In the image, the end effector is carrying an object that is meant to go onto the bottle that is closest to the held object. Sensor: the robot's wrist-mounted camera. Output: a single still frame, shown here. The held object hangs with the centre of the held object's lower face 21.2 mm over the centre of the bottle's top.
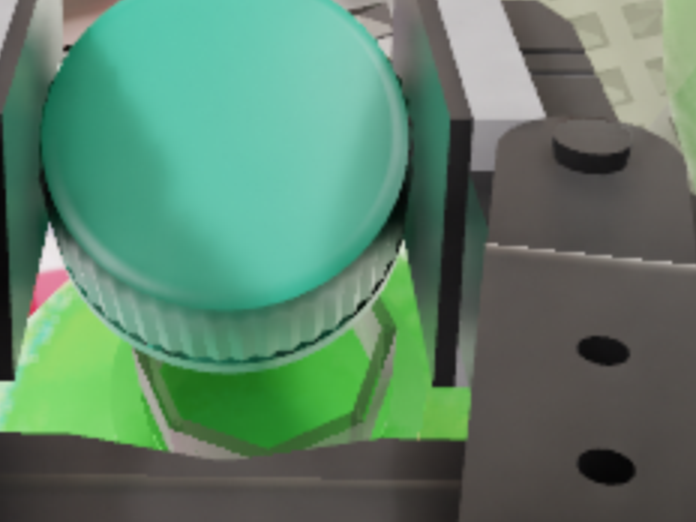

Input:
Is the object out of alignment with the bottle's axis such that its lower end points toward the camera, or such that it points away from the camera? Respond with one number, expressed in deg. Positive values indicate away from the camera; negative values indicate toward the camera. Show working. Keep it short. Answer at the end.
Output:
Lower end at (229, 198)
10 mm back along its center line: (226, 157)
If it were straight, that would be at (224, 145)
The difference has a component of 11.8 px toward the camera
At about 10.58 px/mm, that's 11.8 / 10.58 = 1.1 mm
Its rear end leans asin(1.1 / 10) = 6° that way, so its lower end points away from the camera
Final answer: 6

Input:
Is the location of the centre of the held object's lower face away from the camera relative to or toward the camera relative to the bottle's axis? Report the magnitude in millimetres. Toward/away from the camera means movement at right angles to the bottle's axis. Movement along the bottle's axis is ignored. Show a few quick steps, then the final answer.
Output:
Lower end at (229, 198), bottle at (263, 332)
Gap along the axis ≈ 21.2 mm
Pushed straight on, it lands at (237, 294)
Its miss has a component of 39.6 px away from the camera
Scale that way ≈ 9.52 px/mm
Offset = 39.6 / 9.52 = 4.2 mm
Final answer: 4.2 mm away

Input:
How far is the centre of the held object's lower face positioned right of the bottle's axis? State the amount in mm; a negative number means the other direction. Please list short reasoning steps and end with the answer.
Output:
Lower end at (229, 198), bottle at (263, 332)
Gap along the axis ≈ 21.2 mm
Pushed straight on, it lands at (237, 294)
Its miss has a component of 22.4 px left
Scale that way ≈ 10.18 px/mm
Offset = 22.4 / 10.18 = 2.2 mm
Final answer: -2.2

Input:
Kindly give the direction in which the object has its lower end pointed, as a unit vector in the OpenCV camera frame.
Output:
[0.05, 0.44, 0.90]
